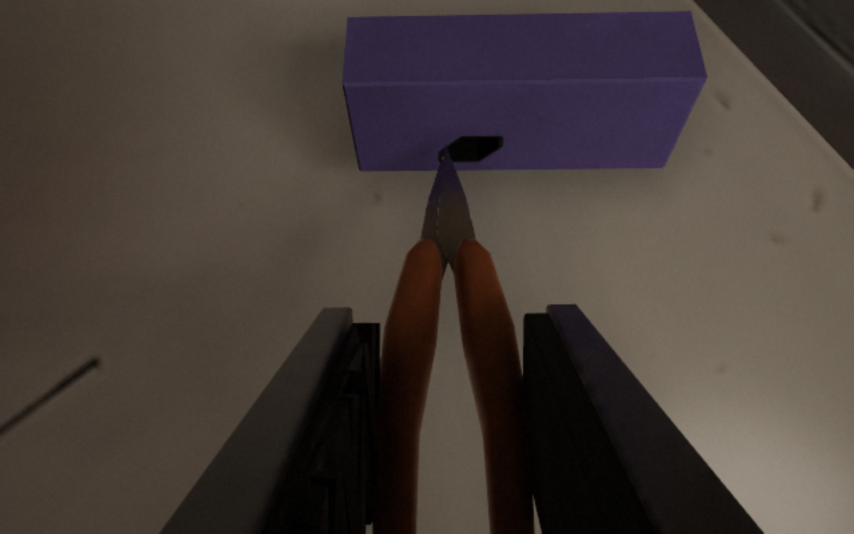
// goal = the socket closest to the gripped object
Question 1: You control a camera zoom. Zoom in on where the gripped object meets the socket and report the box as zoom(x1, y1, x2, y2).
zoom(380, 50, 610, 280)
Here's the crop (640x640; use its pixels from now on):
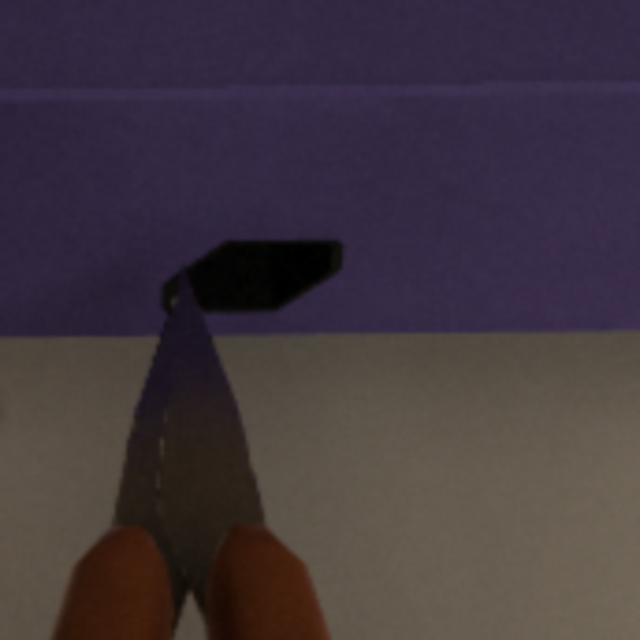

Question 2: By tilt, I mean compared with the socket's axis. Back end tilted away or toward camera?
toward

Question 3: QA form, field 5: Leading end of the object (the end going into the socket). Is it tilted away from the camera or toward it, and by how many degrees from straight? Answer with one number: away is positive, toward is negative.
13.8°

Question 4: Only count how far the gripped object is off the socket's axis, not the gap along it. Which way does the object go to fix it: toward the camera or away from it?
Away from the camera, 5.3 mm.
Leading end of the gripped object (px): [181, 273]
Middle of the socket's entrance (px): [250, 277]
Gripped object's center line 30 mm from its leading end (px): [189, 610]
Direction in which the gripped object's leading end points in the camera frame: [0.00, -0.75, 0.66]
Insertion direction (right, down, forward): [0.01, -0.88, 0.47]
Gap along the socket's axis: 3.6 mm
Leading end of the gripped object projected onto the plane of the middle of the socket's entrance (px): [181, 230]
